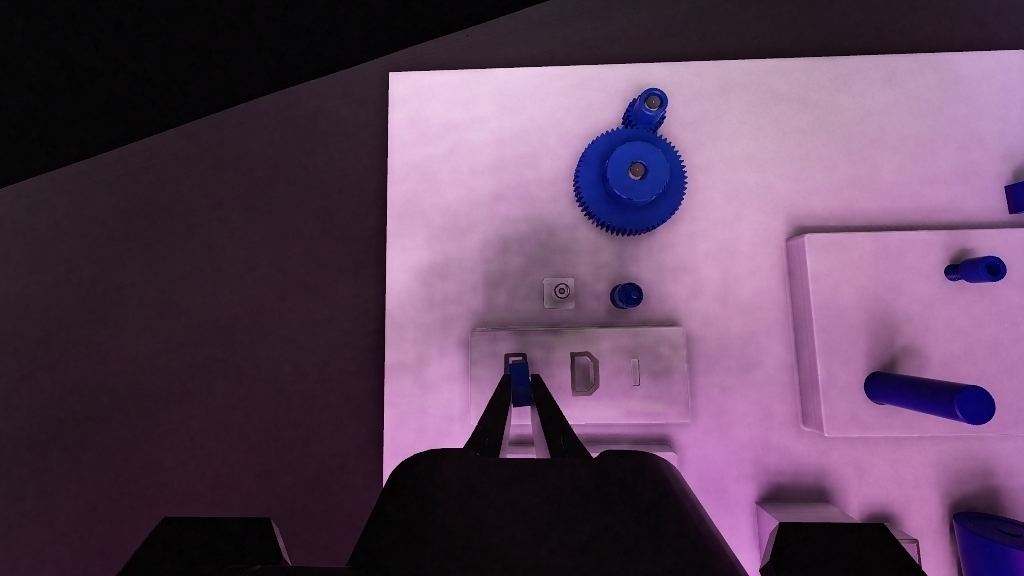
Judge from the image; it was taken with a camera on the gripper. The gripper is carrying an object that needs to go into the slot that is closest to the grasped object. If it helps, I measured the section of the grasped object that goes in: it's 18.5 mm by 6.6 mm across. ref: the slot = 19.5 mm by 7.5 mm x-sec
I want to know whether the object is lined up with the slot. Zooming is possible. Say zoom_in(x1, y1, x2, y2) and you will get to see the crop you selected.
zoom_in(460, 330, 560, 430)
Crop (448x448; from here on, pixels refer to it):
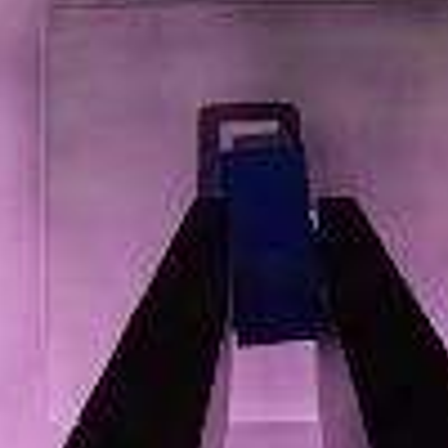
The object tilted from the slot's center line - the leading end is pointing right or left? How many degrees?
2° left
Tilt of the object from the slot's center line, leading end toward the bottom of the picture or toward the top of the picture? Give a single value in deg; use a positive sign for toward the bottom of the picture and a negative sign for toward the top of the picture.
-9
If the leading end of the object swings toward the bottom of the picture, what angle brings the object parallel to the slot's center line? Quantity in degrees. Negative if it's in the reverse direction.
+9
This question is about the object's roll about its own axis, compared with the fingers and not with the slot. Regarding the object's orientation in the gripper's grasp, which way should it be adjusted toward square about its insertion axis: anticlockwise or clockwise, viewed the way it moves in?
Clockwise
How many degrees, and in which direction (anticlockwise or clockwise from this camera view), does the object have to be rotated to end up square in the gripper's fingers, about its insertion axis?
7°, clockwise
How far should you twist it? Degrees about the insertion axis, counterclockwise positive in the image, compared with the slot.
-6
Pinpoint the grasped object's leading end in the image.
[268, 209]
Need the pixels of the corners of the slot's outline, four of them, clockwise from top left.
[218, 122], [280, 121], [283, 286], [220, 286]
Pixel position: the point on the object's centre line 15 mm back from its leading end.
[273, 257]
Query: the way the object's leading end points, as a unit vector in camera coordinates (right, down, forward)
[-0.01, -0.08, 1.00]
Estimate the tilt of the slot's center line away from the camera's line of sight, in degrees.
10
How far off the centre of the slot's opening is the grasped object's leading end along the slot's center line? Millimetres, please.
Hard to tell from nearly end-on: probably 0 to 11 mm. A look from the side would settle it.
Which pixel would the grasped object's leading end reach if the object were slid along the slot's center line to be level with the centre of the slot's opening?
[268, 201]
